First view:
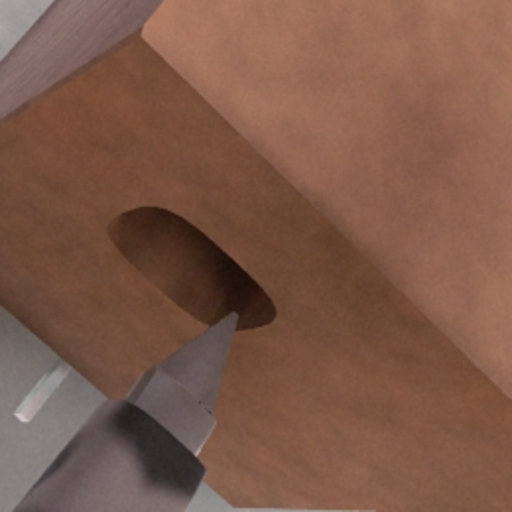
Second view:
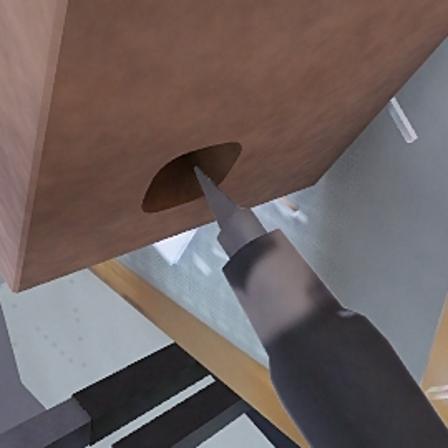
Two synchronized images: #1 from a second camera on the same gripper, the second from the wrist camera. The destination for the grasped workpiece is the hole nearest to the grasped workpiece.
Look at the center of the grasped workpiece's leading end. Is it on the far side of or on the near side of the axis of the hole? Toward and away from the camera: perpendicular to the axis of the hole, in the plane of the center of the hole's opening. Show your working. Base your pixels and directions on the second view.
The second view: leading end at (195,167), hole at (192,178)
The first view: leading end at (235,313), hole at (189,271)
Let g be the gap along the axis, d the offset away from the second view's camera, and s the offset to the right in the second view
s ≈ 1.4 mm
In the second view it looks -1.3 mm out along the axis: 0.93 g + 0.36 d = -1.3
In the first view it looks 6.5 mm across the axis (right is positive): -0.97 d + 0.22 s = 6.5
Solving: g = 1.1 mm, d = -6.4 mm
=> near side

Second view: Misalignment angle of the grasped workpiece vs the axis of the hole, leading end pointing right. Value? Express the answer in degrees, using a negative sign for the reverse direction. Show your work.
Leading end at (195,167)
50 mm back along its center line: (368,424)
If it were straight, that would be at (366,428)
The difference has a component of 3.3 px right
At about 6.35 px/mm, that's 3.3 / 6.35 = 0.5 mm
Its tail end leans asin(0.5 / 50) = 1° that way, so its leading end points left
=> -1

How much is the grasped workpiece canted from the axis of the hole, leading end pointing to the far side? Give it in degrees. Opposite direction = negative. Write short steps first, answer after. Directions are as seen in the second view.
Leading end at (195,167)
50 mm back along its center line: (368,424)
If it were straight, that would be at (366,428)
The difference has a component of 1.6 px to the far side
At about 1.17 px/mm, that's 1.6 / 1.17 = 1.4 mm
Its tail end leans asin(1.4 / 50) = 2° that way, so its leading end points to the near side
=> -2
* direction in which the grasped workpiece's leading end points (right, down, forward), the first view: [0.52, -0.68, 0.51]
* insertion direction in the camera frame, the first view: [0.49, -0.69, 0.53]
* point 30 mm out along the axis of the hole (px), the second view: (287,323)
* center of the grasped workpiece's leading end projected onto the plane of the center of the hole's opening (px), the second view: (191,161)
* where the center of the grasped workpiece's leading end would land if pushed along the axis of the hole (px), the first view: (240,305)
